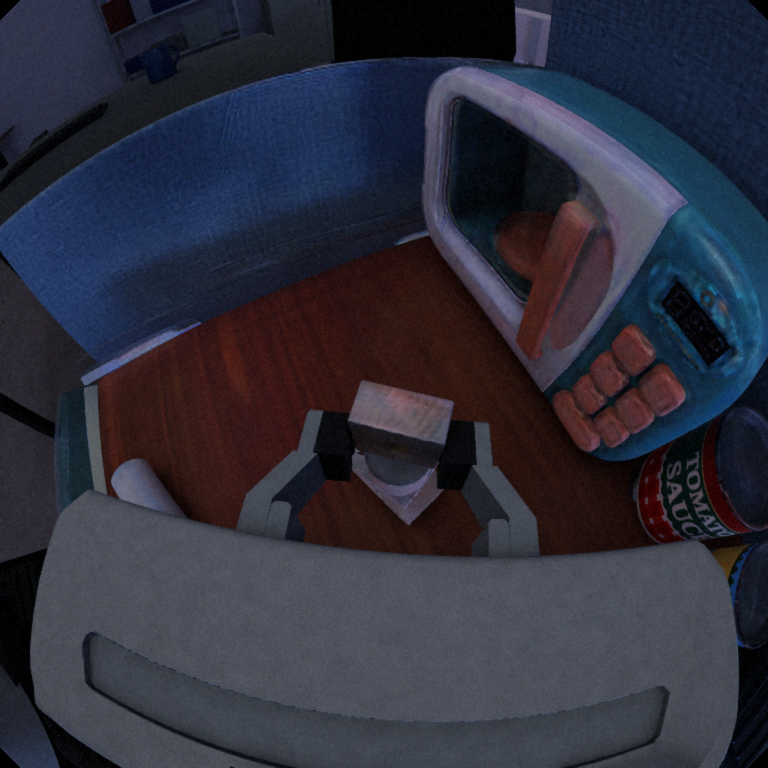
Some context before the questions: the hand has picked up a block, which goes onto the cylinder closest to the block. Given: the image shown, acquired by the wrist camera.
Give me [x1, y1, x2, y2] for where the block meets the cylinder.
[330, 400, 470, 540]
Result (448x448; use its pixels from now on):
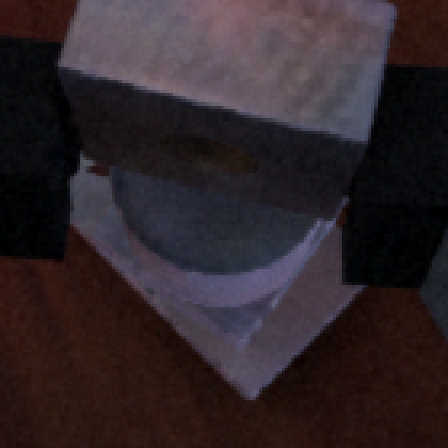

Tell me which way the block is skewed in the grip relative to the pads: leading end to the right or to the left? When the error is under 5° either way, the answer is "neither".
neither

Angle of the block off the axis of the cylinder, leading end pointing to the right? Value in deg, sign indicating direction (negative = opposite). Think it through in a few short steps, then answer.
Leading end at (223, 133)
20 mm back along its center line: (226, 70)
If it were straight, that would be at (224, 78)
The difference has a component of 2.6 px to the right
At about 10.12 px/mm, that's 2.6 / 10.12 = 0.3 mm
Its top leans asin(0.3 / 20) = 1° that way, so its leading end points to the left
Answer: -1

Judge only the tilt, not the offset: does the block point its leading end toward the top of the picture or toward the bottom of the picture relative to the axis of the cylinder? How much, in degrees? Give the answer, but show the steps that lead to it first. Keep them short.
Leading end at (223, 133)
20 mm back along its center line: (226, 70)
If it were straight, that would be at (224, 78)
The difference has a component of 8.1 px toward the top of the picture
At about 9.56 px/mm, that's 8.1 / 9.56 = 0.8 mm
Its top leans asin(0.8 / 20) = 2° that way, so its leading end points toward the bottom of the picture
Answer: 2° down

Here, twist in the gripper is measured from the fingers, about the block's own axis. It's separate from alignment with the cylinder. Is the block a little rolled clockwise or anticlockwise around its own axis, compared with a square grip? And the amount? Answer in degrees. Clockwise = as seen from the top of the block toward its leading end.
10° clockwise

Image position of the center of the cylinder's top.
(221, 166)

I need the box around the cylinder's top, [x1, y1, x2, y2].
[109, 60, 334, 277]

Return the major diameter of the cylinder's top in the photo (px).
226

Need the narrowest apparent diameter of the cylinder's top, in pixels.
216

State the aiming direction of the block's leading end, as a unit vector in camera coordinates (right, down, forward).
[0.02, 0.46, 0.89]

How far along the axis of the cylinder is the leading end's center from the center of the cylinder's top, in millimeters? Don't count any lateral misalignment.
Unclear when looking along the axis: roughly 14 to 30 mm. A look from the side would help.

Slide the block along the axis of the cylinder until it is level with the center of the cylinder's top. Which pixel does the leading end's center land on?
(222, 169)

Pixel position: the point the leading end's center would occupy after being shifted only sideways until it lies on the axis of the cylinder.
(222, 130)
